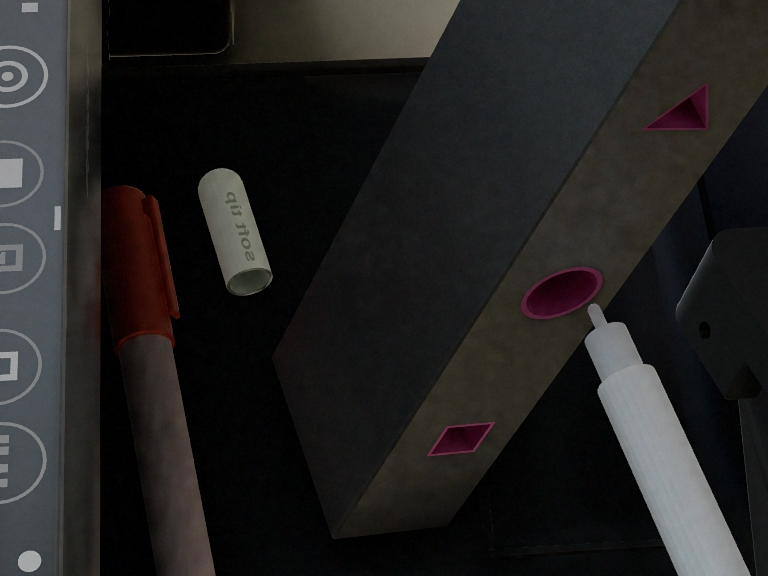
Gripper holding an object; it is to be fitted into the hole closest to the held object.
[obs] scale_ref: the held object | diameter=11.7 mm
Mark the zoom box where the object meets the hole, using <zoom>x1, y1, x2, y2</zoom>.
<zoom>450, 220, 760, 530</zoom>
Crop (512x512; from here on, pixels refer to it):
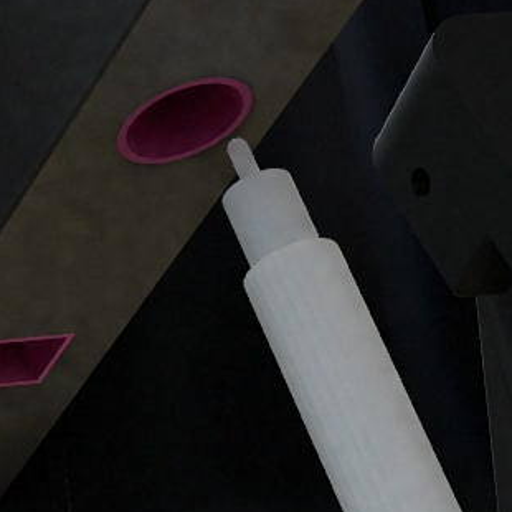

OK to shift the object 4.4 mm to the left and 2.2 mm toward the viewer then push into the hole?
Yes. It's already straight, so go ahead.

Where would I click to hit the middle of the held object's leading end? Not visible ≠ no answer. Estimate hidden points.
(234, 139)

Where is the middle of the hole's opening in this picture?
(184, 121)

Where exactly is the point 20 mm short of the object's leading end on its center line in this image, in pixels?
(297, 281)

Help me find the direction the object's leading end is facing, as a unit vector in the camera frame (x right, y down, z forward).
[-0.31, -0.81, 0.50]

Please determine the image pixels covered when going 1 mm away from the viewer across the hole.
4.1

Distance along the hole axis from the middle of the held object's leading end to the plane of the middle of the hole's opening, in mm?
3.8 mm

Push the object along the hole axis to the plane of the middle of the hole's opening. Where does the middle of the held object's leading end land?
(222, 114)

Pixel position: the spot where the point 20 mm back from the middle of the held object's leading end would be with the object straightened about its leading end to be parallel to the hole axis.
(296, 279)
